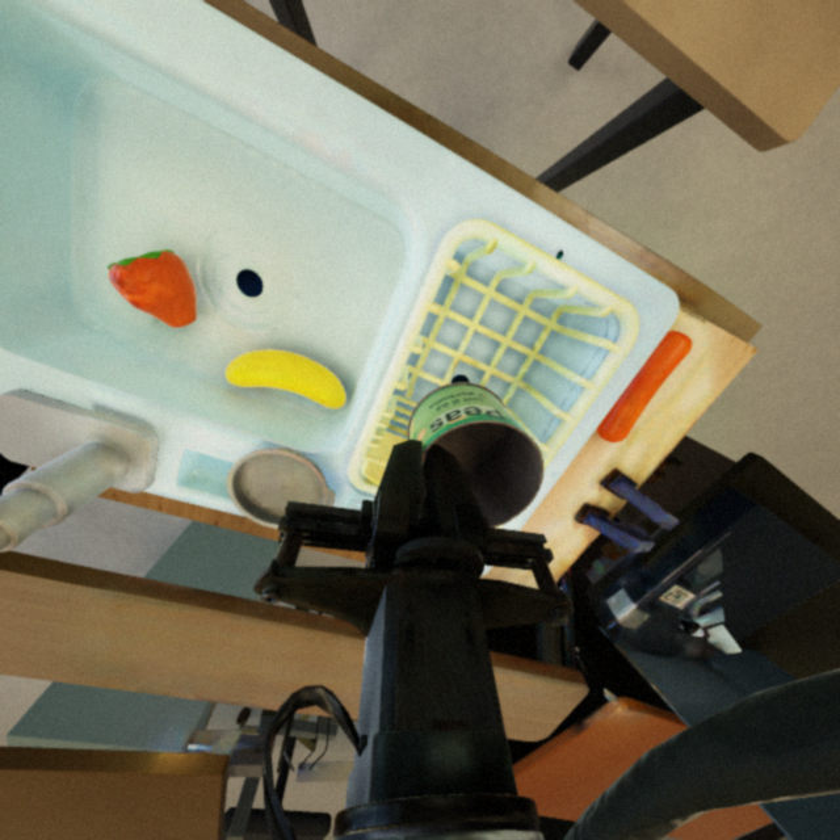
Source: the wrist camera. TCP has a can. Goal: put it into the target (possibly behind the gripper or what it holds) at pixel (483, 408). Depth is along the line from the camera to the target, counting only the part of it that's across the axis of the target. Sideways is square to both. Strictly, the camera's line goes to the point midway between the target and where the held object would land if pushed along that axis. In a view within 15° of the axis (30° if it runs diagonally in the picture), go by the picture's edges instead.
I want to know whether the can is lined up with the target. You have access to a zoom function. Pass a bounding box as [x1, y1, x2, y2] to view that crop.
[230, 70, 740, 580]
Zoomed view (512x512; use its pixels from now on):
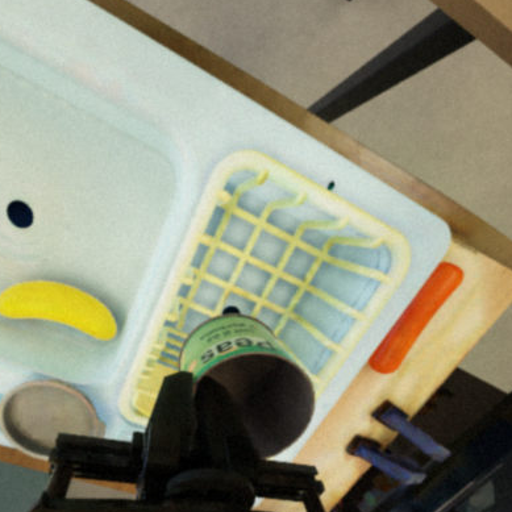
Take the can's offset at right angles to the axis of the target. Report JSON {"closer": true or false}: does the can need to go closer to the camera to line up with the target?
{"closer": true}
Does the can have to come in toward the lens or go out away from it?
in
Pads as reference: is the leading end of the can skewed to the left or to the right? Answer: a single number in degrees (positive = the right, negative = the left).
+1
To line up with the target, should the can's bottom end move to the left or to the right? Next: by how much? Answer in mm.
21 mm right
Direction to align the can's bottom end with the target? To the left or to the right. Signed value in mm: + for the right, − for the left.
+21
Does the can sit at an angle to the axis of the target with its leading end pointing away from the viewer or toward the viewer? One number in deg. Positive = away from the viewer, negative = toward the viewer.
+1
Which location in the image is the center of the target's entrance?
[254, 339]
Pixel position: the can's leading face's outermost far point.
[250, 400]
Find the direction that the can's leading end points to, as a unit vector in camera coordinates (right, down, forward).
[-0.06, -0.40, 0.91]
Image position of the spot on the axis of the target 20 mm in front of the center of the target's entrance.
[263, 352]
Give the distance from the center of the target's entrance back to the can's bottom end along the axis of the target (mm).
3
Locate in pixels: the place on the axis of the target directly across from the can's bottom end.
[256, 341]
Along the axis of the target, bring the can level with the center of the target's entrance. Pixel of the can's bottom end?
[228, 360]
